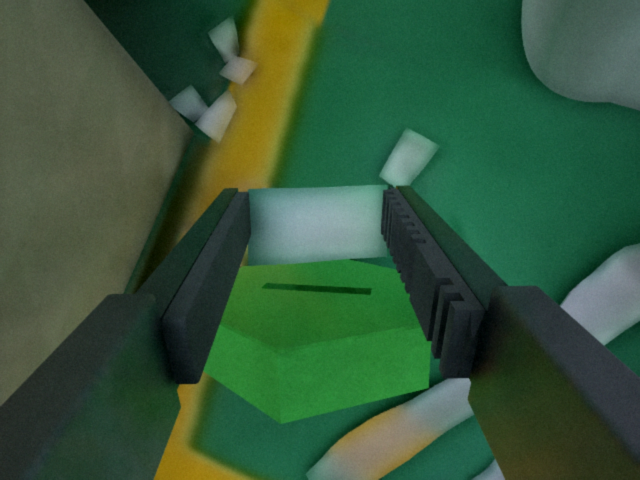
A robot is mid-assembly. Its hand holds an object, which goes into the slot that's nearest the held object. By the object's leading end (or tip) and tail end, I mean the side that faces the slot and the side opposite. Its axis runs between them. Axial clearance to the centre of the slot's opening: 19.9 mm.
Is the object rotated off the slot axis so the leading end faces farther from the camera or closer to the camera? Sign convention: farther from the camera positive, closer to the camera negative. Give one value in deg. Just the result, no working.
-1.4
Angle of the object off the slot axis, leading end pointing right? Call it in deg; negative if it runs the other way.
0.5
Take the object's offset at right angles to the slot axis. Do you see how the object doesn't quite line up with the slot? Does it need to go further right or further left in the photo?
It needs to go further left.
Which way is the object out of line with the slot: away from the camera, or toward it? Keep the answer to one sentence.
It is out of line toward the camera.
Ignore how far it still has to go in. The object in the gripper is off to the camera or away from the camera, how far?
To the camera, 32.5 mm.
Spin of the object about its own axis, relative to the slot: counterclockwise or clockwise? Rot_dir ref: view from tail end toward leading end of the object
Counterclockwise
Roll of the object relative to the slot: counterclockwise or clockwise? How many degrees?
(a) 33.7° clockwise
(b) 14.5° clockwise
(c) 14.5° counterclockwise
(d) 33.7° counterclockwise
c
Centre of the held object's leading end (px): [317, 262]
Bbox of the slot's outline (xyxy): [260, 282, 371, 294]
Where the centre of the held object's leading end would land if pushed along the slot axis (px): [319, 328]
